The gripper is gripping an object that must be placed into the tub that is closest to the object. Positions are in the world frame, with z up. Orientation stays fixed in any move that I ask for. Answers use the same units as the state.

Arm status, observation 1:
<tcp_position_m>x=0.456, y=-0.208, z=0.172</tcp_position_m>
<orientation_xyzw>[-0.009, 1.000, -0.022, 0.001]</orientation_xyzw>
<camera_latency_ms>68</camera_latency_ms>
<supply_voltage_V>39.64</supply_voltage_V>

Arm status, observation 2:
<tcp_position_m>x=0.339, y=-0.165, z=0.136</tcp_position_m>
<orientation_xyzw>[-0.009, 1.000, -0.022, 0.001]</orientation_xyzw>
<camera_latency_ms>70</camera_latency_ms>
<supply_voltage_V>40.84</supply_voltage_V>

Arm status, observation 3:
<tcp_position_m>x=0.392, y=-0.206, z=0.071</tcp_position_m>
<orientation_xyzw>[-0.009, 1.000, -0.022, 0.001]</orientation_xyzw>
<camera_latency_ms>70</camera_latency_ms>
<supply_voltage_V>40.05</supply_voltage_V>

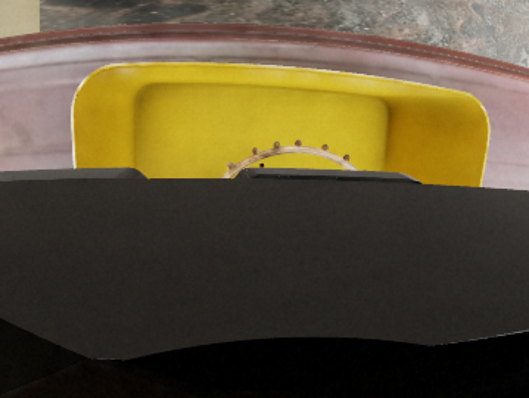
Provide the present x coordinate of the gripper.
0.392
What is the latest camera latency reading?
70 ms
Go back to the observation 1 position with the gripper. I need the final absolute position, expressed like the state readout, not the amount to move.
x=0.456, y=-0.208, z=0.172
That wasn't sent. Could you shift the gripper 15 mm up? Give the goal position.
x=0.392, y=-0.206, z=0.086
